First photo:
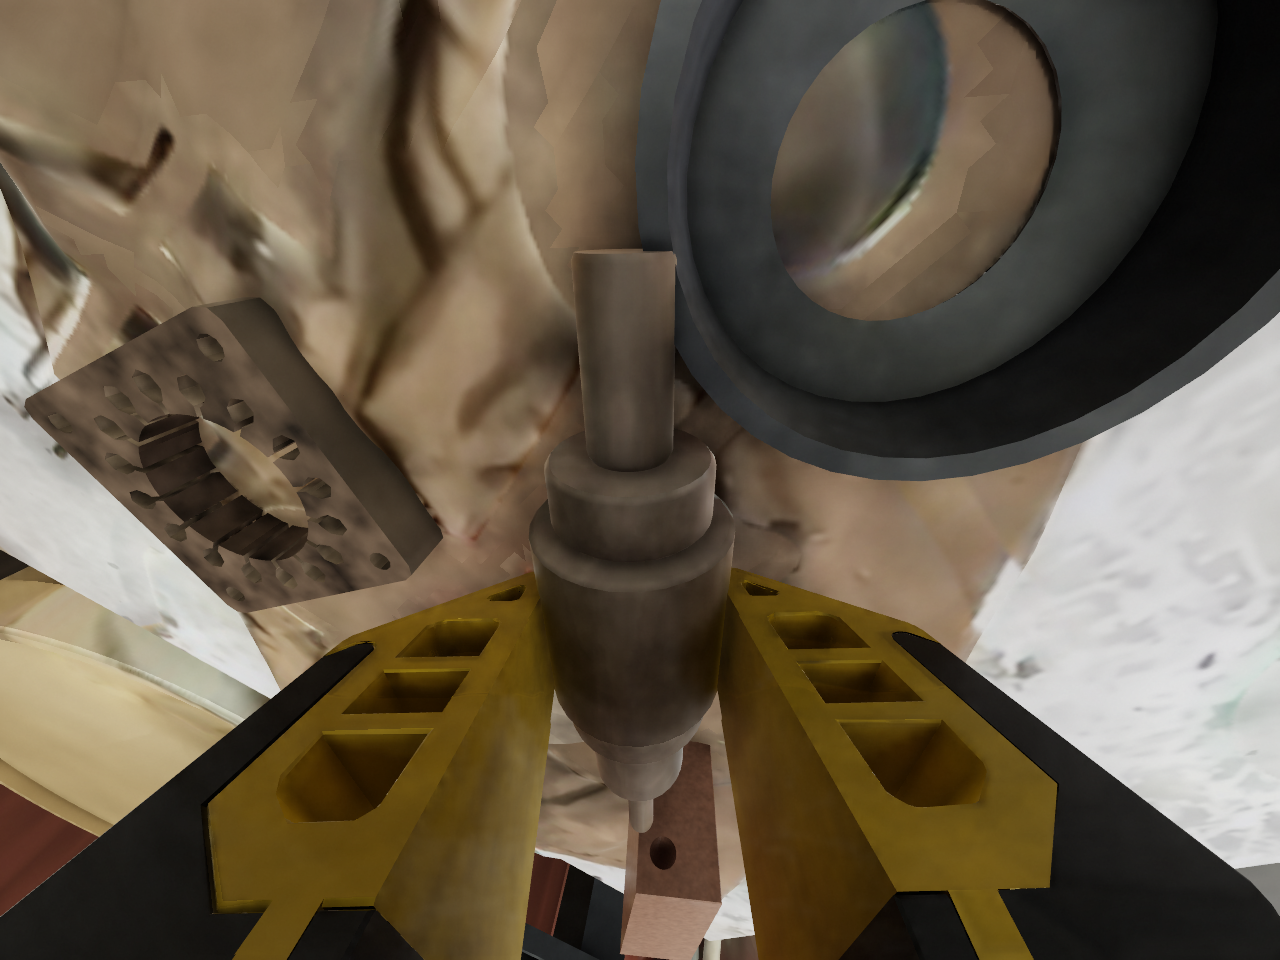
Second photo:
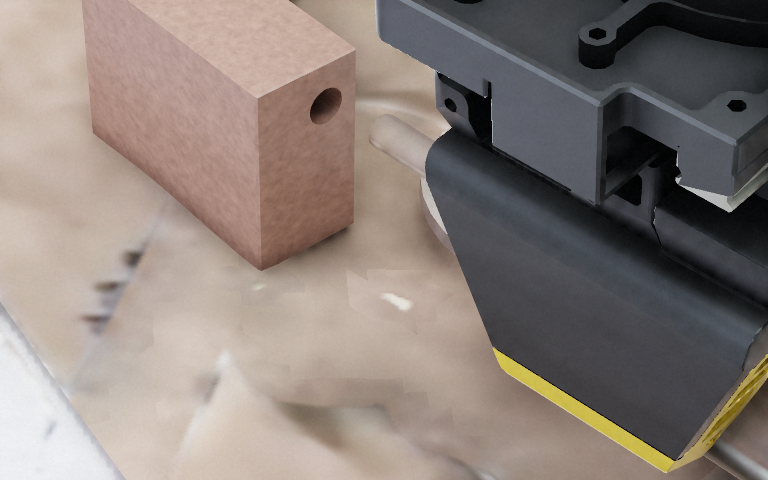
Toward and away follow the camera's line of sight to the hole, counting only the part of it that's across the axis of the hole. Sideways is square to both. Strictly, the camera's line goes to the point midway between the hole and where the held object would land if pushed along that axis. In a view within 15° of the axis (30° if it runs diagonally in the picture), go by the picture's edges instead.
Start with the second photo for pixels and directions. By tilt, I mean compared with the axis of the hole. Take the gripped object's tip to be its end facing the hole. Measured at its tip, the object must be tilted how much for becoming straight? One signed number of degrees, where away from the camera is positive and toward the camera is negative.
+6°
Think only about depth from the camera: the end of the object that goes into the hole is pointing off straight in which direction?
Toward the camera
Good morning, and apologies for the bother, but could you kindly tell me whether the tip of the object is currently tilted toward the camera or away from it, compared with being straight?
Toward
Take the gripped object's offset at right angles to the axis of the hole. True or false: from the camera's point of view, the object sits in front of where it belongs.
False
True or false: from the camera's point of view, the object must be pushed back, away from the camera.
False
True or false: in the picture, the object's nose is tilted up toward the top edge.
False
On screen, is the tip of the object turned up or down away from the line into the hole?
down
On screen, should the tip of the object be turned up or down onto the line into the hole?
up
